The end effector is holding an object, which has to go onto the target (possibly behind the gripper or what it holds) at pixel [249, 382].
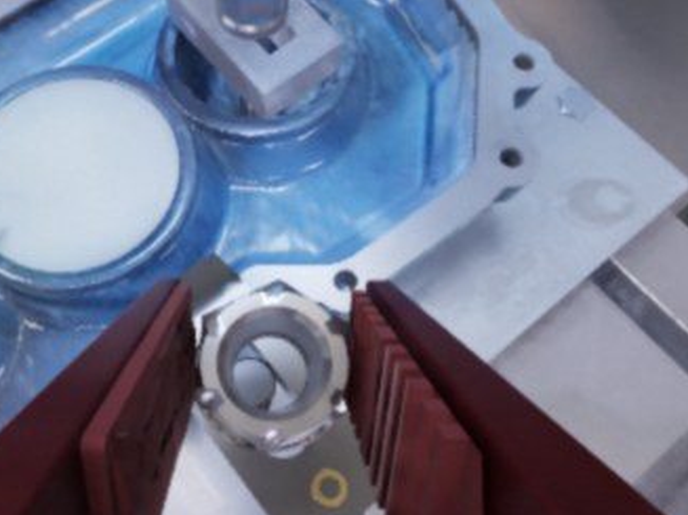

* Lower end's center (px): [269, 373]
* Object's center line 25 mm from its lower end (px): [274, 362]
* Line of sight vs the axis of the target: 6°
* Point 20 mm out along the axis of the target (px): [247, 372]

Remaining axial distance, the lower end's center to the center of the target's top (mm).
Unclear when looking along the axis: roughly 18 to 30 mm. A look from the side would help.
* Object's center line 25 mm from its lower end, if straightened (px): [273, 351]
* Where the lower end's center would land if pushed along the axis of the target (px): [267, 386]

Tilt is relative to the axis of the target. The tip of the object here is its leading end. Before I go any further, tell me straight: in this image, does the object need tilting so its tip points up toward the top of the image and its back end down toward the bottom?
No

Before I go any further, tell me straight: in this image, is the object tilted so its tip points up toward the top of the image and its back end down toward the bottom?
Yes

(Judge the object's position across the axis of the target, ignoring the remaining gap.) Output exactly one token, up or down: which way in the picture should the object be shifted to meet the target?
up
